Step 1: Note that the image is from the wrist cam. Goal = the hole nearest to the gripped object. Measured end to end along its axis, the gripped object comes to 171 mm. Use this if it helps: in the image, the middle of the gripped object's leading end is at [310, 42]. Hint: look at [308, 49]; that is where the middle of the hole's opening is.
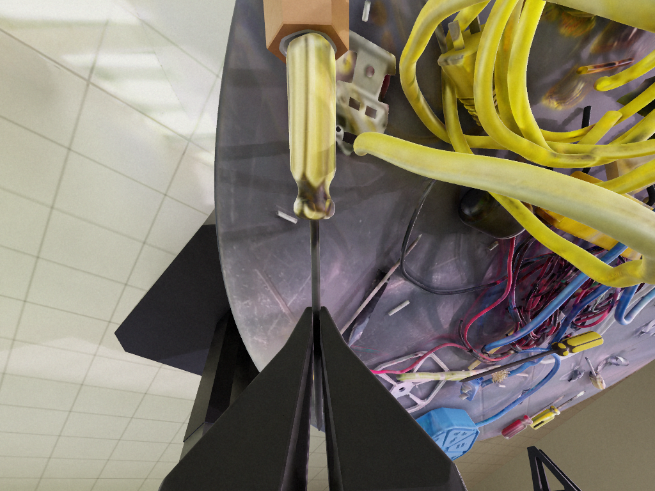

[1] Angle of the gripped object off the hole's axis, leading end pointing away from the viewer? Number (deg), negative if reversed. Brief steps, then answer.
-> If it were straight, the gripped object would be seen about 61° from end-on
It's seen about 58° from end-on
Its back end leans 61 - 58 = 3° toward the viewer, so its leading end points away from the viewer
Final answer: 3

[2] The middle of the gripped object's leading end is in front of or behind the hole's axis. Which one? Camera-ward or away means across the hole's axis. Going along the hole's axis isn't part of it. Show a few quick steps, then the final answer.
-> Leading end at [310, 42], hole at [308, 49]
Gap along the axis ≈ 0.2 mm
Pushed straight in, it lands at [310, 41]
Its miss has a component of 8.4 px toward the viewer
Scale that way ≈ 1.68 px/mm
Offset = 8.4 / 1.68 = 5.0 mm
Final answer: in front

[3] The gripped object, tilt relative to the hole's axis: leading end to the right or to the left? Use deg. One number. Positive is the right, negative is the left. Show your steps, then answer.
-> Leading end at [310, 42]
50 mm back along its center line: [313, 182]
If it were straight, that would be at [315, 182]
The difference has a component of 1.5 px to the left
At about 2.43 px/mm, that's 1.5 / 2.43 = 0.6 mm
Its back end leans asin(0.6 / 50) = 1° that way, so its leading end points to the right
Final answer: 1
